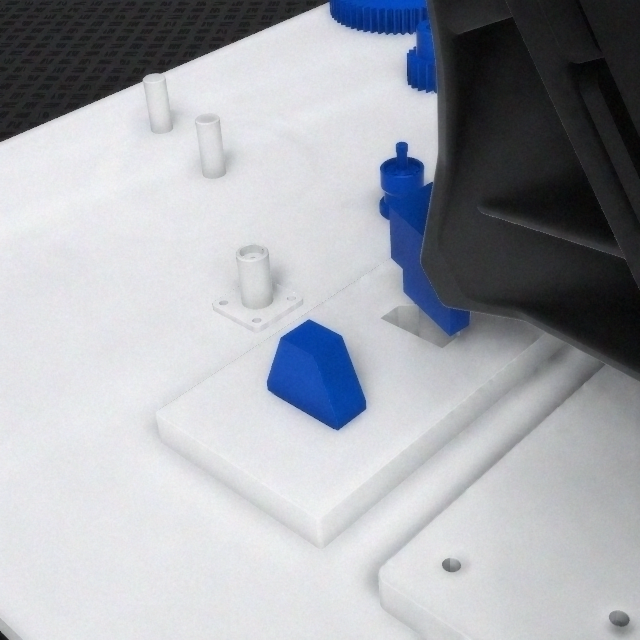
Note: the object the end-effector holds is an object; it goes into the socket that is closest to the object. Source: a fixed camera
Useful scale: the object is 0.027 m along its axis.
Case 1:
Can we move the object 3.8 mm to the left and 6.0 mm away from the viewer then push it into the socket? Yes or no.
No. Swing the object's tail end 14.0 deg away from the viewer, pivoting on its lower end. Then make that move, and push it straight in.
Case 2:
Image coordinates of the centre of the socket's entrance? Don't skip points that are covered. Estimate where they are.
[424, 322]
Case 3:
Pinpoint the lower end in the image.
[440, 304]
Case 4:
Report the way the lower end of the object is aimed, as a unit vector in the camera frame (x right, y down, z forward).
[0.08, 0.64, 0.76]
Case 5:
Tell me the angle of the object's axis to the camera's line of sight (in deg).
40.9 deg
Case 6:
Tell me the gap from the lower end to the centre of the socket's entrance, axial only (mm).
9.3 mm
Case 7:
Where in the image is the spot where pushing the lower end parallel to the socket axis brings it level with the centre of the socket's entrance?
[440, 337]
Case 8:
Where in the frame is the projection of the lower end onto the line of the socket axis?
[424, 289]
